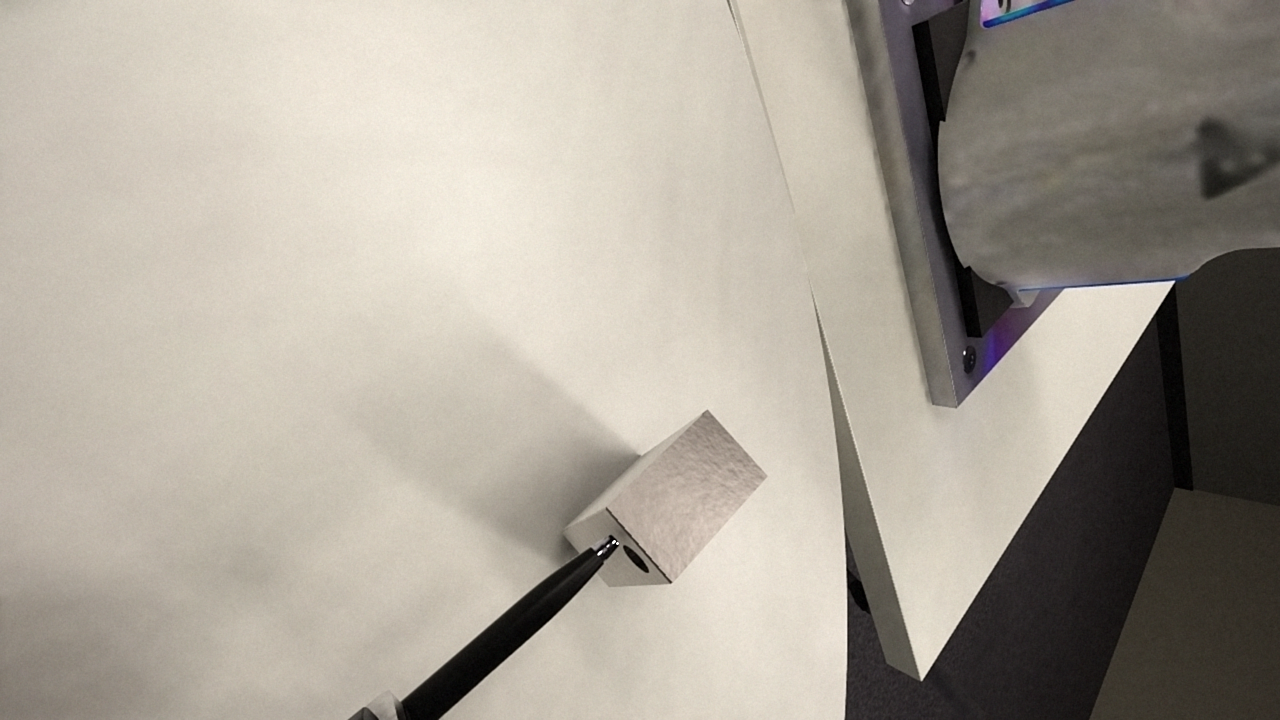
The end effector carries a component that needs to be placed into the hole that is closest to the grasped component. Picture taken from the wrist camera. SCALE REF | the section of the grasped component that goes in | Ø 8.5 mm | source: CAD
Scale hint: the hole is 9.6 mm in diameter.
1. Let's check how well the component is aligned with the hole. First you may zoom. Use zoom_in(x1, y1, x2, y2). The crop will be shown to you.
zoom_in(530, 460, 720, 650)
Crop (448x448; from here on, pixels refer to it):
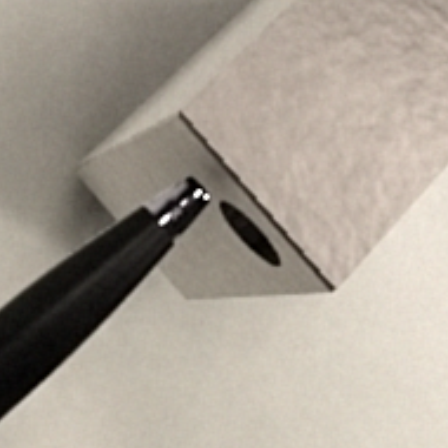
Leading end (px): x=201, y=187
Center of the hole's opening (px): x=249, y=233
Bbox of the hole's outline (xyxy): [219, 200, 281, 267]
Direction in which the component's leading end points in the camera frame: [0.75, -0.55, 0.37]
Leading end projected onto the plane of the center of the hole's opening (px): x=210, y=178
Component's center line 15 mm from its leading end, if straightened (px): x=100, y=289
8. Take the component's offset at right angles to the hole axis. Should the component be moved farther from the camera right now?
Yes
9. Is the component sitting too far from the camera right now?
No
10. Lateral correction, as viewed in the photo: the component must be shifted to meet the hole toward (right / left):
Right
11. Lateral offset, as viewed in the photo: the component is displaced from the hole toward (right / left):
Left
